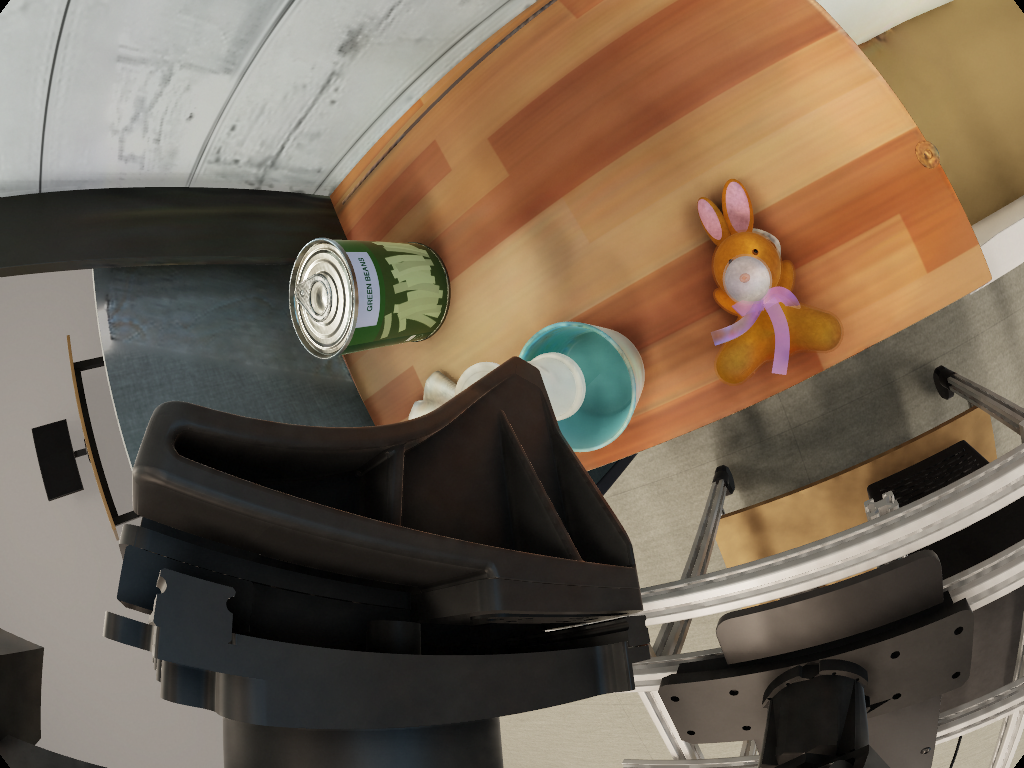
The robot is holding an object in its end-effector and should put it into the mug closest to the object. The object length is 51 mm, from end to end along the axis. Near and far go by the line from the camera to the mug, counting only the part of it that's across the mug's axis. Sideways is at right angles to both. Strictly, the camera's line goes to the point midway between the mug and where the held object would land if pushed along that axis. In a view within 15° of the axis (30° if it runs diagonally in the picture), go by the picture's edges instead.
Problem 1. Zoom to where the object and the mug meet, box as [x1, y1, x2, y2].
[430, 210, 680, 460]
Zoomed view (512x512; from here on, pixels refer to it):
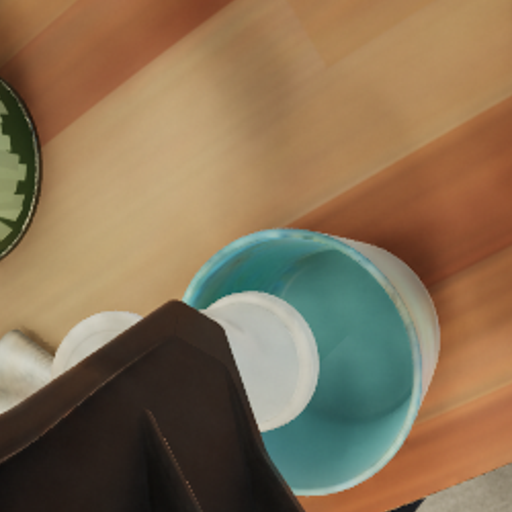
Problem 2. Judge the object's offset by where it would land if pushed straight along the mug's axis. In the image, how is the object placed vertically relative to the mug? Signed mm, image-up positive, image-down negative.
+4 mm
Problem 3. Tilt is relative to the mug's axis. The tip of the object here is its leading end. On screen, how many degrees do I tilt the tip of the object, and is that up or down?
4°, up
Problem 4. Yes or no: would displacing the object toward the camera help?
Yes
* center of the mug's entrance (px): [288, 366]
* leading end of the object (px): [257, 360]
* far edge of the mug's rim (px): [191, 413]
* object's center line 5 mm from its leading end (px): [246, 363]
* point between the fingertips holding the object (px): [123, 361]
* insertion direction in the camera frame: [0.52, -0.20, 0.83]
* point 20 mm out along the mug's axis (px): [246, 388]
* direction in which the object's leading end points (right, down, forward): [0.54, -0.13, 0.83]
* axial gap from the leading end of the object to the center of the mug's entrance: 3 mm
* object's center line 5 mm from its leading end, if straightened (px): [246, 365]
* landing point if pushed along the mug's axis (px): [263, 357]
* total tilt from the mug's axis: 4 degrees
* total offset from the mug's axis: 6 mm
